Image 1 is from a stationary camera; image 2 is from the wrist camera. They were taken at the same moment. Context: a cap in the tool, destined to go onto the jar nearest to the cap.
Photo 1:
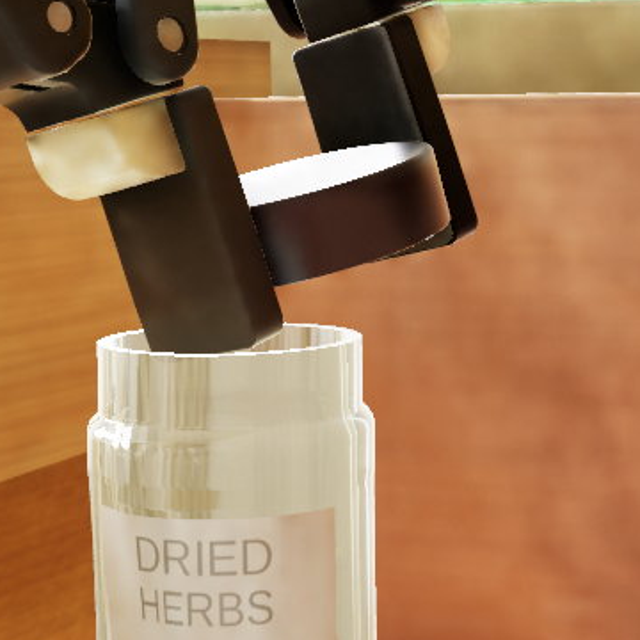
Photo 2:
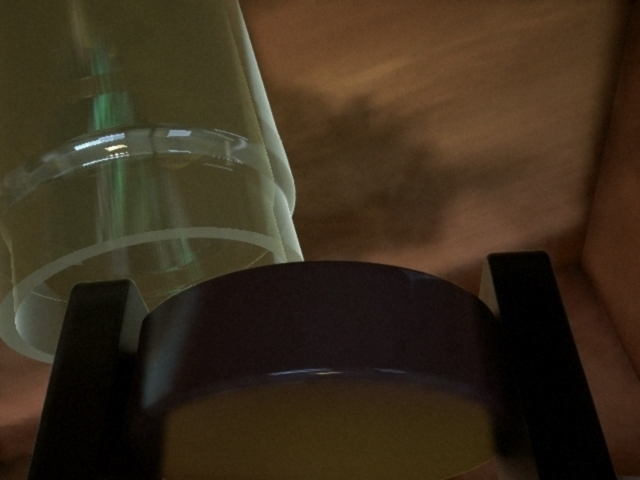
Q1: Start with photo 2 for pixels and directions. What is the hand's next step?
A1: Tilt the cap's back end 13 degrees right and 5 degrees away from the camera, pivoting on its leading end. Move the cap 18 mm left. Then slide it straight on.
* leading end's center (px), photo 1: (311, 253)
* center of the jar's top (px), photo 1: (230, 336)
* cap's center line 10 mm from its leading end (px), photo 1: (295, 190)
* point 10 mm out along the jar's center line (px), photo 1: (228, 268)
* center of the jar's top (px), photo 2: (161, 309)
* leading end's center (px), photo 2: (317, 354)
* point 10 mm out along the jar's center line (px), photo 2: (173, 383)
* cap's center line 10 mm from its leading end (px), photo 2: (320, 434)
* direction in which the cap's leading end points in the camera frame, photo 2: [-0.04, -0.83, 0.56]
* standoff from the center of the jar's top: 11 mm
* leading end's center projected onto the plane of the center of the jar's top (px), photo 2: (296, 276)
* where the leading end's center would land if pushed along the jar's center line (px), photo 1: (313, 323)
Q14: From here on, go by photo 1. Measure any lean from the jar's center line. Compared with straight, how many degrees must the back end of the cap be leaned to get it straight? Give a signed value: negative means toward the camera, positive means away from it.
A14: +5°
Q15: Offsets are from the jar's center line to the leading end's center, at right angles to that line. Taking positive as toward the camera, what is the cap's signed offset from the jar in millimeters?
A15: -13 mm
